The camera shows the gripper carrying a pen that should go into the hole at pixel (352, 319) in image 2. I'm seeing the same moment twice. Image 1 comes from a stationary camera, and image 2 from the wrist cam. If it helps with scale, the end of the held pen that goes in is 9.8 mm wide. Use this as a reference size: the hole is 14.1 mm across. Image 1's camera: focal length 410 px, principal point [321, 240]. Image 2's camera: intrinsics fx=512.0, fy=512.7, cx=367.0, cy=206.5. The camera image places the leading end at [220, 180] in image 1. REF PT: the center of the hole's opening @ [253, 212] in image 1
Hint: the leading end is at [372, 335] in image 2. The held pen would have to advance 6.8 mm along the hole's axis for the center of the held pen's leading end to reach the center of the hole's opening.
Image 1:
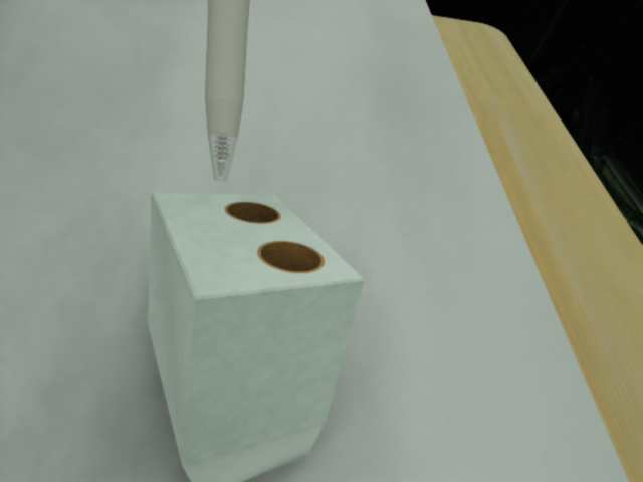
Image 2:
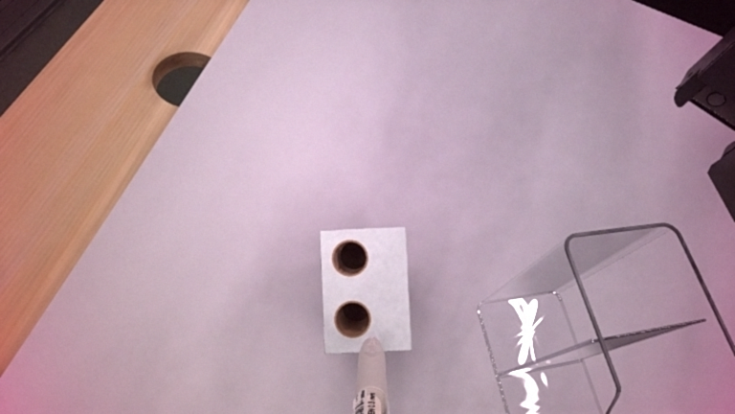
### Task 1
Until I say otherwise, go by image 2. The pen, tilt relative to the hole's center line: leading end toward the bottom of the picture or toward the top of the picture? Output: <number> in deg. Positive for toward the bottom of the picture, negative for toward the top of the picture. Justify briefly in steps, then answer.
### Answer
Leading end at [372, 335]
50 mm back along its center line: [371, 393]
If it were straight, that would be at [370, 365]
The difference has a component of 28.1 px toward the bottom of the picture
At about 3.25 px/mm, that's 28.1 / 3.25 = 8.6 mm
Its tail end leans asin(8.6 / 50) = 10° that way, so its leading end points toward the top of the picture
=> -10
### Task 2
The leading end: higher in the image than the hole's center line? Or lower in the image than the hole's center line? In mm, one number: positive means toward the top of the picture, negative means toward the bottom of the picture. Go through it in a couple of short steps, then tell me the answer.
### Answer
Leading end at [372, 335], hole at [352, 319]
Gap along the axis ≈ 6.8 mm
Pushed straight in, it lands at [372, 332]
Its miss has a component of 13.6 px toward the bottom of the picture
Scale that way ≈ 2.39 px/mm
Offset = 13.6 / 2.39 = 5.7 mm
=> -5.7
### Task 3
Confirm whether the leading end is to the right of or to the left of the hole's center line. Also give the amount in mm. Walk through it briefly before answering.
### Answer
Leading end at [372, 335], hole at [352, 319]
Gap along the axis ≈ 6.8 mm
Pushed straight in, it lands at [372, 332]
Its miss has a component of 19.7 px to the right
Scale that way ≈ 2.35 px/mm
Offset = 19.7 / 2.35 = 8.4 mm
=> 8.4 mm right
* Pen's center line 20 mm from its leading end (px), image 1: [224, 104]
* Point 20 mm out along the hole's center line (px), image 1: [262, 141]
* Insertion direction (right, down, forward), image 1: [-0.19, 0.89, 0.41]
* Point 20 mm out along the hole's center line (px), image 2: [350, 327]
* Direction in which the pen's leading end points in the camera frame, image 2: [0.01, -0.11, 0.99]
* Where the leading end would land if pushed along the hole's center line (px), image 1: [218, 203]
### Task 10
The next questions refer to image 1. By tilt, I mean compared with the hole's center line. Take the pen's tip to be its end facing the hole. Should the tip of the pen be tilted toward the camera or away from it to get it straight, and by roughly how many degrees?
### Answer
Away from the camera, 9°
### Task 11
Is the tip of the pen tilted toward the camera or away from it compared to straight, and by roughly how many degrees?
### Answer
Toward the camera, 9°
